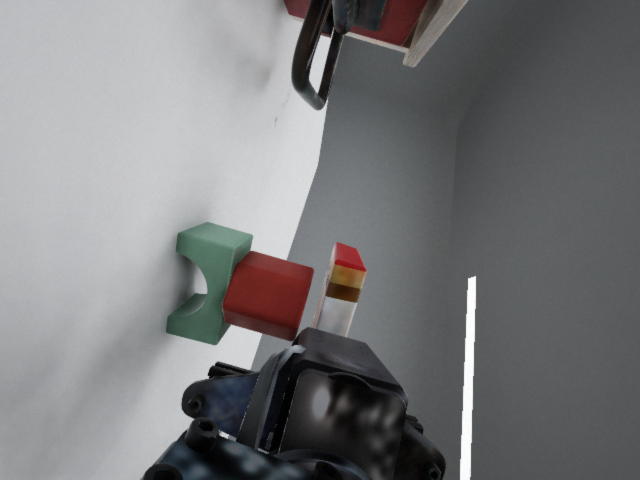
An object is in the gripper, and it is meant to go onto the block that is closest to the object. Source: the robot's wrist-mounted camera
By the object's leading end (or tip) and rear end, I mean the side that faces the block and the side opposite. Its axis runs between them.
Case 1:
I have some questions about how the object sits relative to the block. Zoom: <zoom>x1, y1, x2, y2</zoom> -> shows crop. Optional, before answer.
<zoom>210, 190, 460, 440</zoom>
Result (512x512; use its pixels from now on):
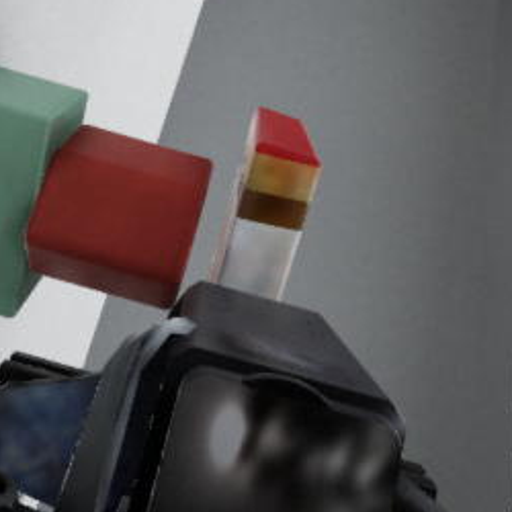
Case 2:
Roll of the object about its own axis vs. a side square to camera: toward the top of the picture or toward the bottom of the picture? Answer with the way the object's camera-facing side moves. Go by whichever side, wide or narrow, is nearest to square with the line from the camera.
Down
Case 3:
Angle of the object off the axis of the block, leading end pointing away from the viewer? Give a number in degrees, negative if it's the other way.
1
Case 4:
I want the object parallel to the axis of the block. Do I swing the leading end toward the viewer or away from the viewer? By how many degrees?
Toward, 1 degree
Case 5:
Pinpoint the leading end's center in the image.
(221, 241)
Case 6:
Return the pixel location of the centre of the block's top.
(194, 232)
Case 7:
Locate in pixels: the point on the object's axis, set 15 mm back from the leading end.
(270, 254)
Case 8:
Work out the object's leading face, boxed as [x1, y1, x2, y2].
[177, 102, 256, 413]
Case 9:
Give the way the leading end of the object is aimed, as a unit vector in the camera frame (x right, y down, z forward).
[-0.96, -0.26, 0.01]
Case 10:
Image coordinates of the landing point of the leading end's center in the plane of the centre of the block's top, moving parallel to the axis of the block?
(194, 233)
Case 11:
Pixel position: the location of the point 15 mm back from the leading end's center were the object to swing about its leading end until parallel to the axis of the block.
(270, 255)
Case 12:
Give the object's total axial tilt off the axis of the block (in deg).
1 degree
